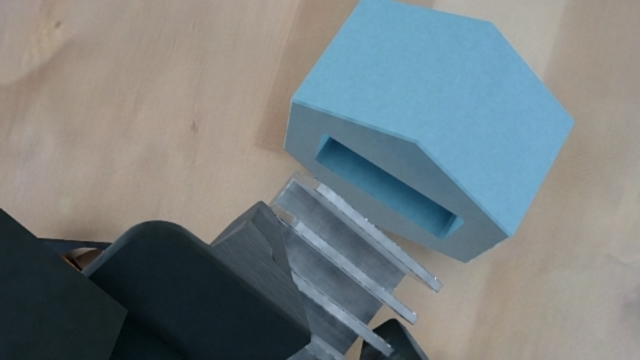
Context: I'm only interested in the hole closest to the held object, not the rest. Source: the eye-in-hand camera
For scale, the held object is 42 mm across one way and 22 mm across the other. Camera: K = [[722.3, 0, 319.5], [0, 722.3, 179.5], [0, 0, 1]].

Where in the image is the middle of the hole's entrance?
[385, 188]
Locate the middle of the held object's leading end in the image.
[369, 226]
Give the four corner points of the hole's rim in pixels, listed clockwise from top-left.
[322, 131], [466, 221], [442, 240], [314, 160]
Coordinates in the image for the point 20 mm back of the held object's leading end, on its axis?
[319, 291]
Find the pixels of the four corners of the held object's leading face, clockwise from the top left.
[294, 169], [324, 182], [446, 286], [405, 263]
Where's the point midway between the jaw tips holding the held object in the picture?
[326, 270]
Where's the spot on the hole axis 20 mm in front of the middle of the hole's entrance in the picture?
[347, 249]
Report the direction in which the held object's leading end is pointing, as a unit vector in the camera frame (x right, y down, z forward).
[0.62, -0.78, 0.10]
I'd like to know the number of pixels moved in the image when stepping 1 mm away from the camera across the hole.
1.2
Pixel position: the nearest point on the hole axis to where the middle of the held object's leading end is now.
[356, 234]
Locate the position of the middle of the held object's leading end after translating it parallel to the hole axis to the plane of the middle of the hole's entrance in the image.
[399, 178]
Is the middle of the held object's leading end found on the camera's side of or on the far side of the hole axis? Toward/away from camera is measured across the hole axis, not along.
Camera's side
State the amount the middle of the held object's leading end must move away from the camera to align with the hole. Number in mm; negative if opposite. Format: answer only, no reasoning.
12.5
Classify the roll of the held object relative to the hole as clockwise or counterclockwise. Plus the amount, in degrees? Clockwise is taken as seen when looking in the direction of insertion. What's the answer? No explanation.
Clockwise, 26°
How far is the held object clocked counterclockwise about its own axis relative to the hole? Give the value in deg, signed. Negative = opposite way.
-26
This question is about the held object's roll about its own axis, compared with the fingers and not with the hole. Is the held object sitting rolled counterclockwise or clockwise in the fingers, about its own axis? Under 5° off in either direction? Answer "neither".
neither
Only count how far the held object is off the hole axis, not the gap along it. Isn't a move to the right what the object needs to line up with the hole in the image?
No
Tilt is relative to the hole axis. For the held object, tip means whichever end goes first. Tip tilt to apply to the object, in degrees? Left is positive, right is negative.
+6°
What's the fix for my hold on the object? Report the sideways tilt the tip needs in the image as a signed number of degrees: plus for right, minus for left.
-6°
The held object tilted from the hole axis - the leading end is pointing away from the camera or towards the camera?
Towards
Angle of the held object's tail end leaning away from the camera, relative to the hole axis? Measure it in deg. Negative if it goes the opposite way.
11
